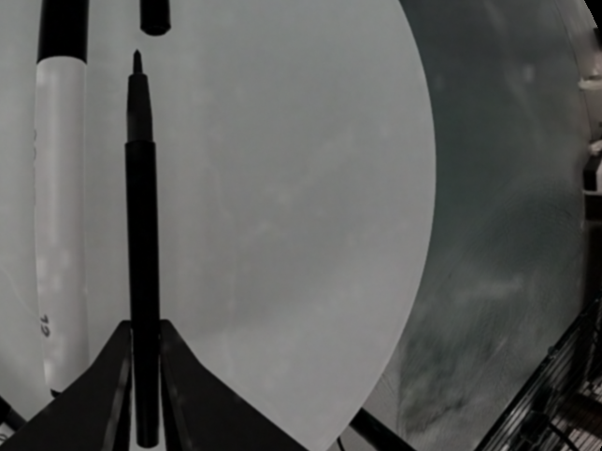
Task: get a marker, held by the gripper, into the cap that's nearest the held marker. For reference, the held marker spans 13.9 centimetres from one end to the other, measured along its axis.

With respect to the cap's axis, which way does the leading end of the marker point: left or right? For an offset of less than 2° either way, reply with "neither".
neither

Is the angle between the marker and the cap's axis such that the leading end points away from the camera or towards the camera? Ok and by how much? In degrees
Towards, 1°
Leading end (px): (137, 48)
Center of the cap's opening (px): (155, 31)
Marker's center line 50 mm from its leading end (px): (142, 202)
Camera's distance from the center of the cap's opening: 12.2 cm
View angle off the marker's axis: 66°
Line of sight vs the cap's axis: 62°
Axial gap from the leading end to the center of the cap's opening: 7 mm
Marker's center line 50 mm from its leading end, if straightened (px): (139, 202)
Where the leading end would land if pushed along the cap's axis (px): (136, 30)
